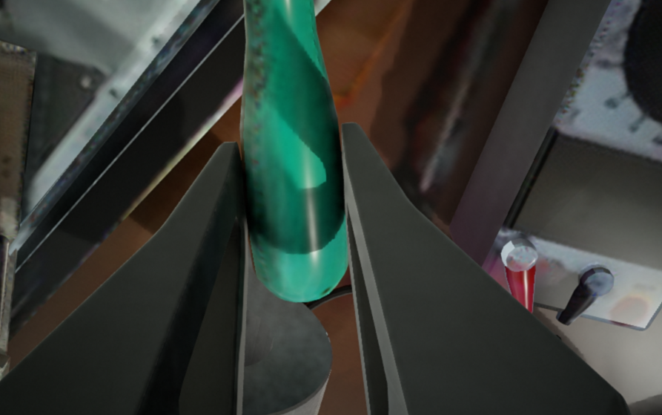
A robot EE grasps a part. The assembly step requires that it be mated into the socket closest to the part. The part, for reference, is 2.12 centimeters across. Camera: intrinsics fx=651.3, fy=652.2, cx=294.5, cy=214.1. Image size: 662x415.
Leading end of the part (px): (302, 281)
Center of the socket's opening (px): (224, 333)
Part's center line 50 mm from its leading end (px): (285, 68)
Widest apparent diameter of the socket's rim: 100 px
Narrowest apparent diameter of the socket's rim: 63 px
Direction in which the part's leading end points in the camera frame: [0.07, 0.81, 0.58]
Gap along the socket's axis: 18.9 mm
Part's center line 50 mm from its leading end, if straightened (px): (358, 62)
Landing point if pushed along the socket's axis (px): (285, 346)
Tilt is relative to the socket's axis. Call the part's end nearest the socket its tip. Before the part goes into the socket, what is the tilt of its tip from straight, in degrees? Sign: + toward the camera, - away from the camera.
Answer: -8.7°
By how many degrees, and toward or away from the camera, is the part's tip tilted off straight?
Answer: 8.7 degrees, away from the camera.
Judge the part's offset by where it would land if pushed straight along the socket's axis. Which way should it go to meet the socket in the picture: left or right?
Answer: Left
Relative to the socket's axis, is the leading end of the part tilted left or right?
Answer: Right
